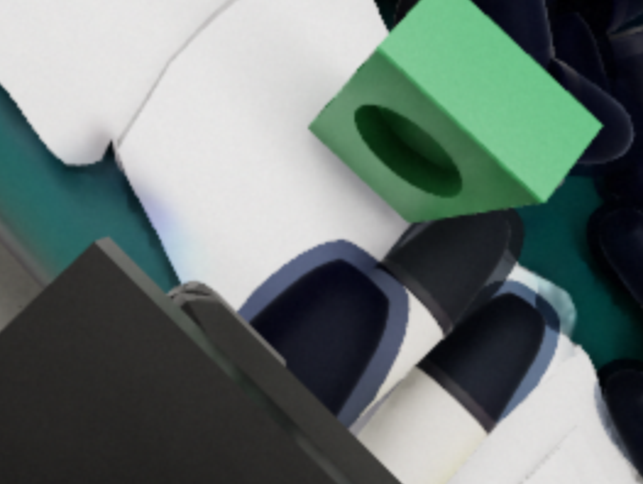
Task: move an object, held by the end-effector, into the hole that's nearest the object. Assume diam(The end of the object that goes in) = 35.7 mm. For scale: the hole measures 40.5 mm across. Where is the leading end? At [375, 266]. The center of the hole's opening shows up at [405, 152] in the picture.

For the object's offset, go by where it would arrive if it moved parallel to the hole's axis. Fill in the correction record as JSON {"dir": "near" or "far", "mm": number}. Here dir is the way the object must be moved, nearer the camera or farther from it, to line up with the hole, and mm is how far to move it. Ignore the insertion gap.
{"dir": "far", "mm": 5}

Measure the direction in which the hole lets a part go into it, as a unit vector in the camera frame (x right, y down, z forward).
[0.66, -0.71, 0.24]

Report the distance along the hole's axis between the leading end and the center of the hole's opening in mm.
35 mm

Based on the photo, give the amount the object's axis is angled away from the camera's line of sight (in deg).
77

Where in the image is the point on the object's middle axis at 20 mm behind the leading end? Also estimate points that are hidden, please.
[329, 321]

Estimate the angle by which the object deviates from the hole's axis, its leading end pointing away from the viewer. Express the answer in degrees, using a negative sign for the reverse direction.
1

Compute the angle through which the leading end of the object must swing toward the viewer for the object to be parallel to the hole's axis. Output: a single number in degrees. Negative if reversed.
1

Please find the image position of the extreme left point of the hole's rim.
[355, 112]

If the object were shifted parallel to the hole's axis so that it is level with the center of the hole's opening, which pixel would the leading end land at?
[448, 178]

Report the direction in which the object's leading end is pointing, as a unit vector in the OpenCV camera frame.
[0.67, -0.70, 0.26]

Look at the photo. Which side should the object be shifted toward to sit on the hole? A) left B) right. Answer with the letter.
A

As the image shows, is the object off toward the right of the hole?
Yes

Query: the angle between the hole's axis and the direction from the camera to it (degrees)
67

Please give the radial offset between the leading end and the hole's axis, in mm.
16
